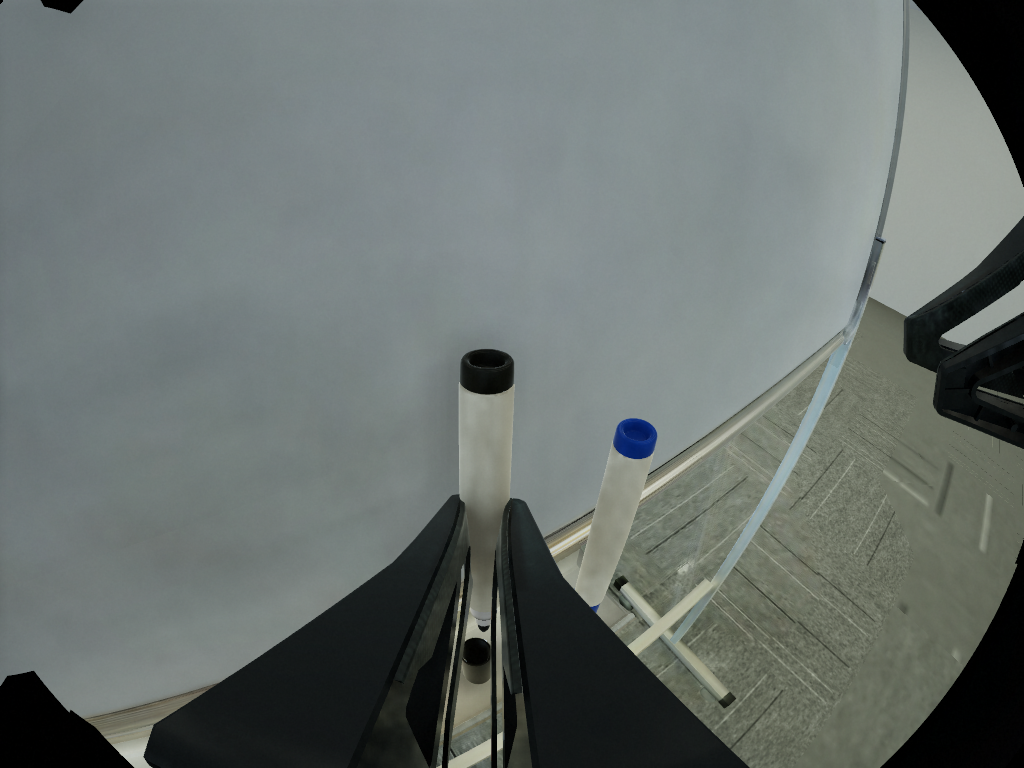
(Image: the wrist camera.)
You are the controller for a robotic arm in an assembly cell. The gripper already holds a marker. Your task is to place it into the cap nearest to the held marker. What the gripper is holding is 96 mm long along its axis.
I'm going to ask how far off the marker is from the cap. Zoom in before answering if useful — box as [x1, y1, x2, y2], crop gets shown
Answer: [430, 570, 530, 670]
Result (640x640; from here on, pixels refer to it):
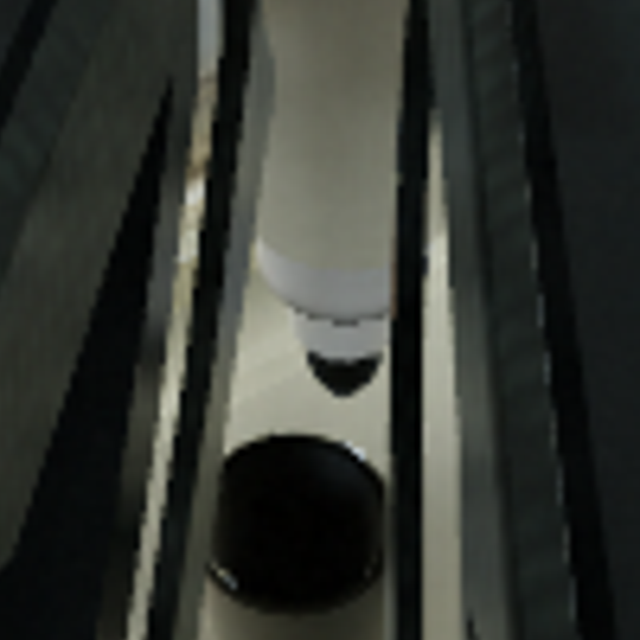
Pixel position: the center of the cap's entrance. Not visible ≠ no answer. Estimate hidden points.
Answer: [293, 521]
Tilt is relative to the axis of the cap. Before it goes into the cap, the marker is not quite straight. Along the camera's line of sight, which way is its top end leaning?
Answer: Away from the camera
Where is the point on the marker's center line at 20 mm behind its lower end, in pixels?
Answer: [344, 179]
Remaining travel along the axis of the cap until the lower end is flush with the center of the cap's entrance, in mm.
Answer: 2.6 mm
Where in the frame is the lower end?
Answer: [344, 386]
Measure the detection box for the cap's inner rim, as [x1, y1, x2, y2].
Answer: [203, 442, 382, 600]
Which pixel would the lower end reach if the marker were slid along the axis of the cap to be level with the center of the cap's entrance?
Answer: [344, 405]
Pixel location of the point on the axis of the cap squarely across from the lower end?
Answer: [291, 503]
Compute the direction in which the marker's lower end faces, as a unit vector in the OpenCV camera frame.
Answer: [-0.05, 0.88, 0.48]
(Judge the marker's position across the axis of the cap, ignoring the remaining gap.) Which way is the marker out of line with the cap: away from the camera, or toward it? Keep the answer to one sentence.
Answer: It is out of line away from the camera.
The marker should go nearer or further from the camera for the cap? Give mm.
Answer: Nearer, 6.6 mm.
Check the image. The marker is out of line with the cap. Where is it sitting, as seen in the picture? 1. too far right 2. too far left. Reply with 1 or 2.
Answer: 1
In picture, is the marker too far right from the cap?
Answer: Yes
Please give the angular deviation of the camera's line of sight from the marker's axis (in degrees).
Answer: 29
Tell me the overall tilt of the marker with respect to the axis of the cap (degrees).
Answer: 6
